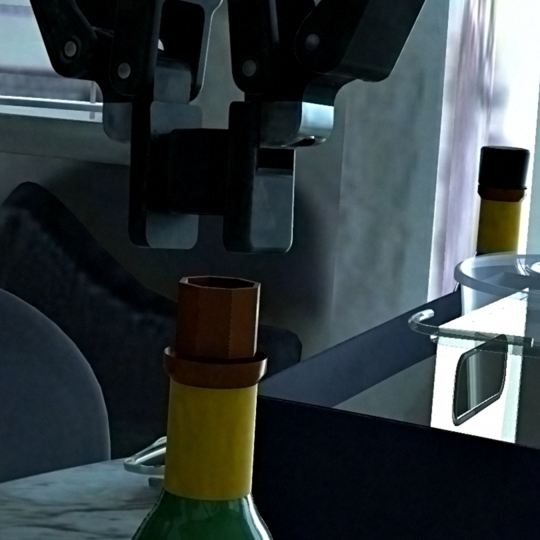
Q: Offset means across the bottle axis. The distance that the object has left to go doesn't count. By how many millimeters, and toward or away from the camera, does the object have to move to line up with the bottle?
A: 2.6 mm away from the camera.

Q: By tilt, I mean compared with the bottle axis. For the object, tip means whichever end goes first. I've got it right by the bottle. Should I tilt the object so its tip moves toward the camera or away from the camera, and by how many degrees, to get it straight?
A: Tip away from the camera, 7°

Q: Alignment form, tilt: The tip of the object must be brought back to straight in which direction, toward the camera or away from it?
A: The tip must be brought back 7° away from the camera.

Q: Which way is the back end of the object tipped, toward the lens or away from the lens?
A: Away from the lens

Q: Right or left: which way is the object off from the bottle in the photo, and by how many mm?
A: Left, 1.9 mm

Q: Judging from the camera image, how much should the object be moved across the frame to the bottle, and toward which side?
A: 1.9 mm toward the right

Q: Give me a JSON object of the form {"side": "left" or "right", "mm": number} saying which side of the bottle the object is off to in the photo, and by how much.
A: {"side": "left", "mm": 1.9}
